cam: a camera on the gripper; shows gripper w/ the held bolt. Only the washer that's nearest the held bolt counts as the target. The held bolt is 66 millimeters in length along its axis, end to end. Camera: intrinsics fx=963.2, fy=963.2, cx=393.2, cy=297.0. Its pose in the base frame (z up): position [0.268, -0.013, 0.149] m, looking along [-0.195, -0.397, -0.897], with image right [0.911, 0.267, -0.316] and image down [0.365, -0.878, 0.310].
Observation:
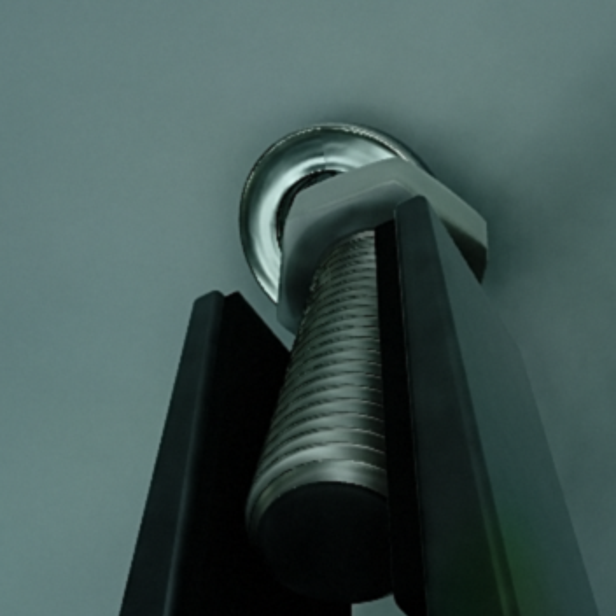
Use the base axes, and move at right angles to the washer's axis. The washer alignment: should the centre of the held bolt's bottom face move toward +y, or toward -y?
-y
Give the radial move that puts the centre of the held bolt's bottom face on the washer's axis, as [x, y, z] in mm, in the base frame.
[-10.0, -2.1, 0.0]
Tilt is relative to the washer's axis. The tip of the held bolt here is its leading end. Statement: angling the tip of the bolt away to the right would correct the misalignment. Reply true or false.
true
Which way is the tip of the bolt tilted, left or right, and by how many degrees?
Left, 15 degrees
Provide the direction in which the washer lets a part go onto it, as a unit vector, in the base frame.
[0.00, 0.00, -1.00]
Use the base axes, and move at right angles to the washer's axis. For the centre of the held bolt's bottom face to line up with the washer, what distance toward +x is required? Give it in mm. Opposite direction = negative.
-10.0
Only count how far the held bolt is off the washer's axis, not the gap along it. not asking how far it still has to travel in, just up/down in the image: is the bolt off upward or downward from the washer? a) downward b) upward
a
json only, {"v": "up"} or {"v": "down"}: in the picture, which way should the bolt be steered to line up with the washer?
{"v": "up"}
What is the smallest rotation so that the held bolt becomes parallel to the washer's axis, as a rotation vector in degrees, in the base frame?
[-4, -17, 0]
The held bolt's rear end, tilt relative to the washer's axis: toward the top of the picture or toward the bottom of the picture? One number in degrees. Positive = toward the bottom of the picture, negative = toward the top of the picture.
9
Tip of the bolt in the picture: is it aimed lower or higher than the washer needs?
higher
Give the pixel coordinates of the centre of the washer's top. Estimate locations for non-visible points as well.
(336, 235)
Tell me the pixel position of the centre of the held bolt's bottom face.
(385, 253)
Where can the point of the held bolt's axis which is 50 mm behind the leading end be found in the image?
(353, 445)
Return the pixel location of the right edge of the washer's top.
(443, 245)
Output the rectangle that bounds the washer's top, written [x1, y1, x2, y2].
[237, 125, 442, 337]
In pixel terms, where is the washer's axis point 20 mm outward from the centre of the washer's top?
(285, 269)
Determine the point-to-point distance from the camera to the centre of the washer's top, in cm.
15.9 cm
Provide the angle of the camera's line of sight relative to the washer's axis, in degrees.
27 degrees
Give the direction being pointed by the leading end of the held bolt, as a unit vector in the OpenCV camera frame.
[0.06, -0.47, 0.88]
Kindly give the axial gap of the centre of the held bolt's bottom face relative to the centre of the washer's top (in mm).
5.1 mm
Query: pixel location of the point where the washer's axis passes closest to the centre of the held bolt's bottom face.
(324, 243)
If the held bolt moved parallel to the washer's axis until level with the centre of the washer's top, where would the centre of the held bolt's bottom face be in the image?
(395, 245)
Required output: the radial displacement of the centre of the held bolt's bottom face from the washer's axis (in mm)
10.2 mm
